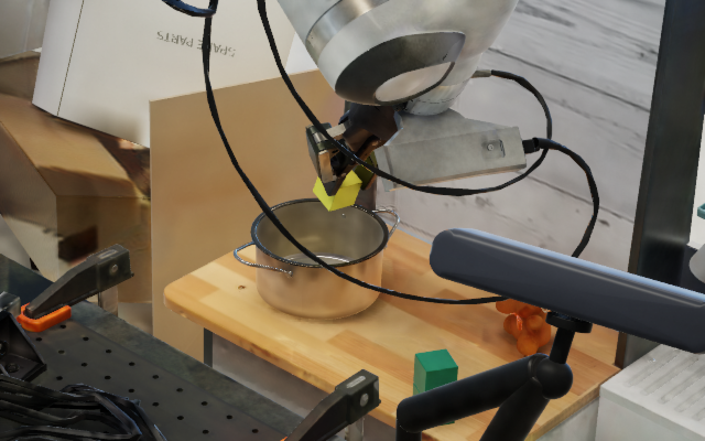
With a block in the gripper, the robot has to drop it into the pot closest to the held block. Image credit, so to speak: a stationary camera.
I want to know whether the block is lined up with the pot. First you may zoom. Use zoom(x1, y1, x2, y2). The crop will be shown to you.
zoom(200, 120, 470, 390)
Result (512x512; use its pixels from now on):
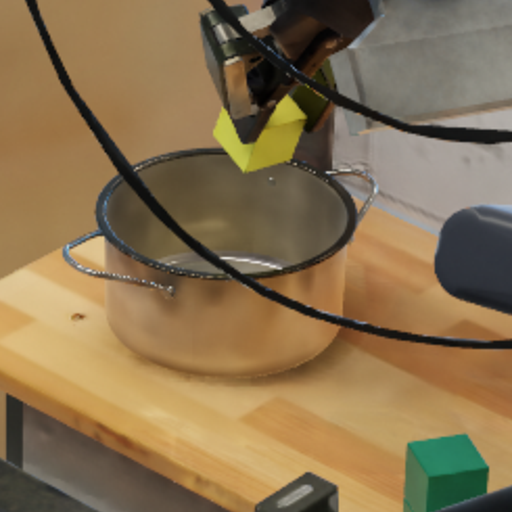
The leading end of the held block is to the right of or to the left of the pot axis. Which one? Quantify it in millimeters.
11 mm right
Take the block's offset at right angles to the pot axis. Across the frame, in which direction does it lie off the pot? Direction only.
right
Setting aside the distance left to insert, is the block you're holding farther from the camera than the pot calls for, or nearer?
Farther
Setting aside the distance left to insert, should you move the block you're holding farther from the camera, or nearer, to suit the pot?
Nearer
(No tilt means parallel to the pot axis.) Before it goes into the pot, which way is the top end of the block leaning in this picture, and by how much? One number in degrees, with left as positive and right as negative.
-14°
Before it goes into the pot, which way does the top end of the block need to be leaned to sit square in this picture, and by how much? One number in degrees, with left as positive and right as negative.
14°
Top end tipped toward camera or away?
toward
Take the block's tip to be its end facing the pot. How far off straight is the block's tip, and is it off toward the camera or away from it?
13°, away from the camera
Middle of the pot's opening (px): [226, 210]
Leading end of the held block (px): [251, 147]
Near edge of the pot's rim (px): [224, 272]
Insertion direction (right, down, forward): [-0.03, 0.87, 0.49]
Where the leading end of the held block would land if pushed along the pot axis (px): [249, 203]
